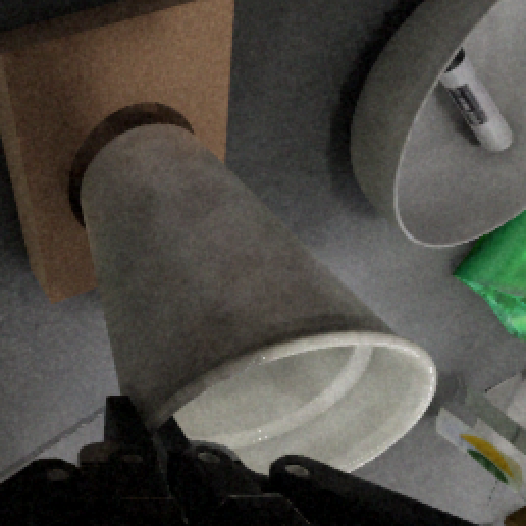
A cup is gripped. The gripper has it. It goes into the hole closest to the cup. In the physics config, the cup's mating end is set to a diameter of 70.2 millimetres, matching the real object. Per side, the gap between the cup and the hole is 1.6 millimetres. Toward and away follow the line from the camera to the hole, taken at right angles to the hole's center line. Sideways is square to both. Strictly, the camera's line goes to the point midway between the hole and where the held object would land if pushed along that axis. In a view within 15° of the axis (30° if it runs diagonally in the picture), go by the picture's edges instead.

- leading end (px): (143, 185)
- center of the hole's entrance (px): (134, 177)
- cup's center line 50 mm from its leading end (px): (175, 245)
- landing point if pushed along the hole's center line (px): (134, 177)
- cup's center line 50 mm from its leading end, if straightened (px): (199, 229)
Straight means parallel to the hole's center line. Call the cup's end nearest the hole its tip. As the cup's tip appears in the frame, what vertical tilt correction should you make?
Tip tilted down
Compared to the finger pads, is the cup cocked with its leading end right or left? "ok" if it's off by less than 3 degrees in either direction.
left
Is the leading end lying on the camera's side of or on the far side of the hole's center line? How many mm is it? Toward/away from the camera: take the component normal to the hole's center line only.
0 mm
